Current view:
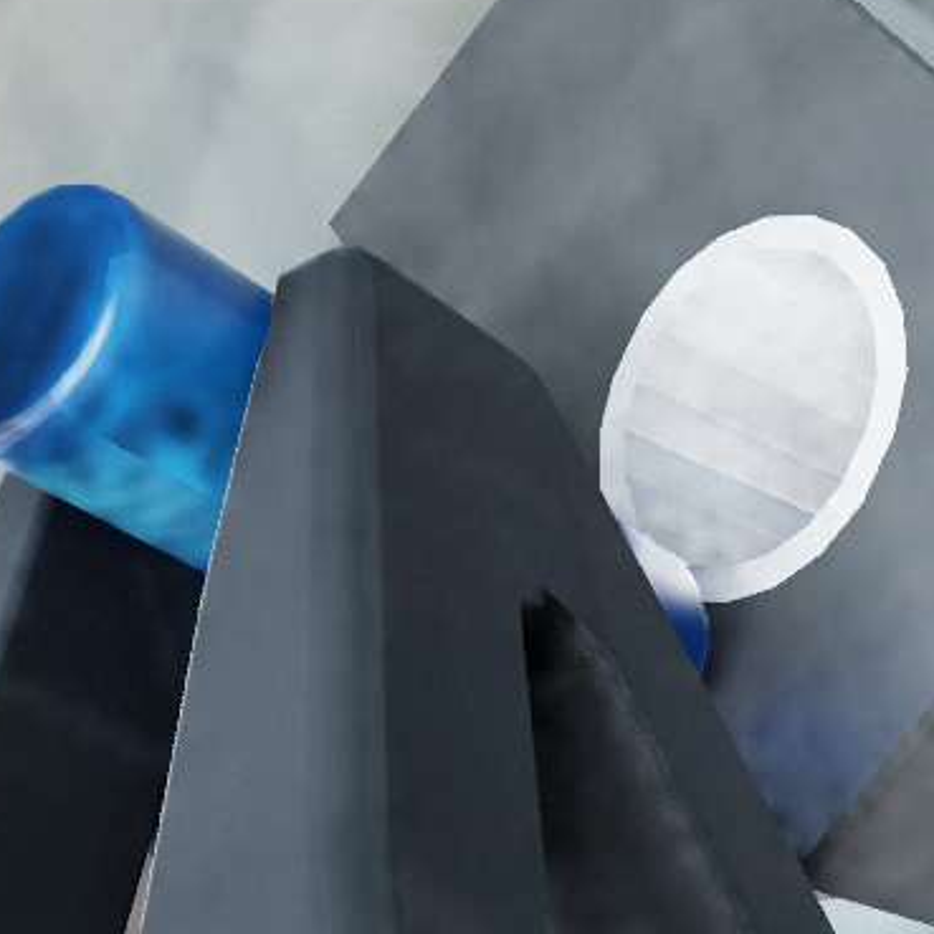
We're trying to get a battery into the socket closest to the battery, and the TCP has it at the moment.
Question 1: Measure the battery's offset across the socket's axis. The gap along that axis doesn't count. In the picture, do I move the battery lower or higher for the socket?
Move it higher in the picture.
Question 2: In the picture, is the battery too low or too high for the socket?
It's too low in the picture.
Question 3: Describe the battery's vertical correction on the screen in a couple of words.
Move it up
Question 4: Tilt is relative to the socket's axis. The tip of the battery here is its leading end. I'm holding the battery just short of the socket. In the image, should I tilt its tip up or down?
Up
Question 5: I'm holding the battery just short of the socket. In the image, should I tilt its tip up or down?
Up
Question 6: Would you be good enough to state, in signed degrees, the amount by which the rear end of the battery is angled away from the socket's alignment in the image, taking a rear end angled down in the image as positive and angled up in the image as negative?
-6°
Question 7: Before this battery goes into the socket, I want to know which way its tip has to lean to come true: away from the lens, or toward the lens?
Toward the lens
